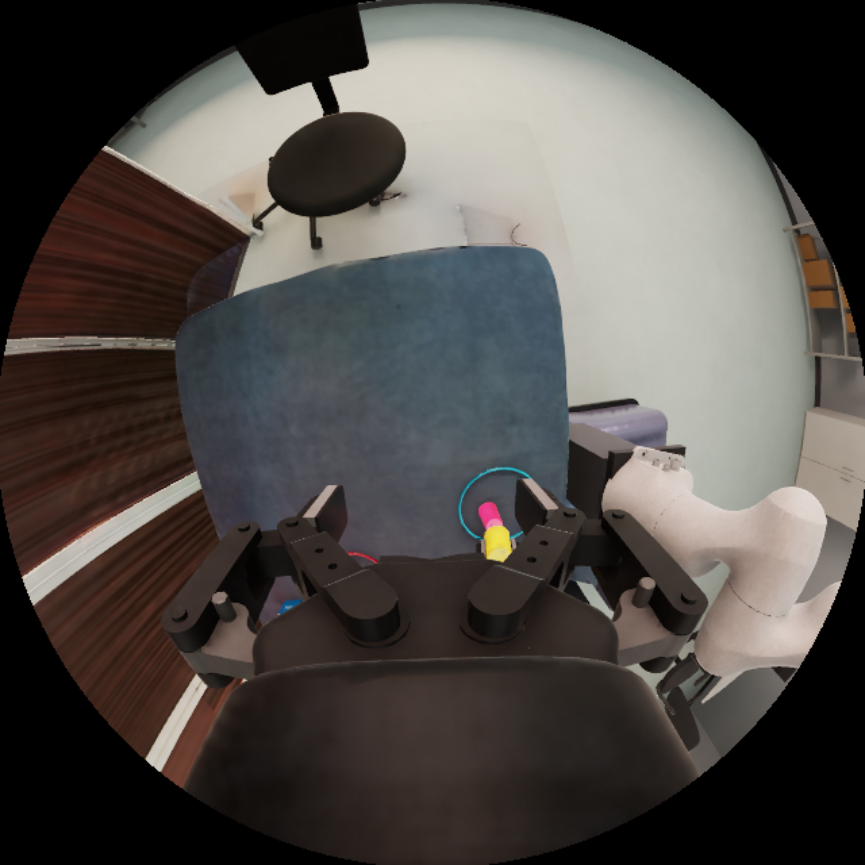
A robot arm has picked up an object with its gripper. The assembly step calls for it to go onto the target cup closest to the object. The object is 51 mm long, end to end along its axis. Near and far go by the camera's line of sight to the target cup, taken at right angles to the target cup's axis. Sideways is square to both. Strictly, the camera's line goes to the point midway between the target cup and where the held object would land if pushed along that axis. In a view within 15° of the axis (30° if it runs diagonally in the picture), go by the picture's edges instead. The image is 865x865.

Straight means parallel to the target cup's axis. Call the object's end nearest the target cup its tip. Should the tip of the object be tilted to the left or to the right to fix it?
The tip should be tilted to the left.
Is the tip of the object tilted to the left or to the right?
The tip is tilted to the right.
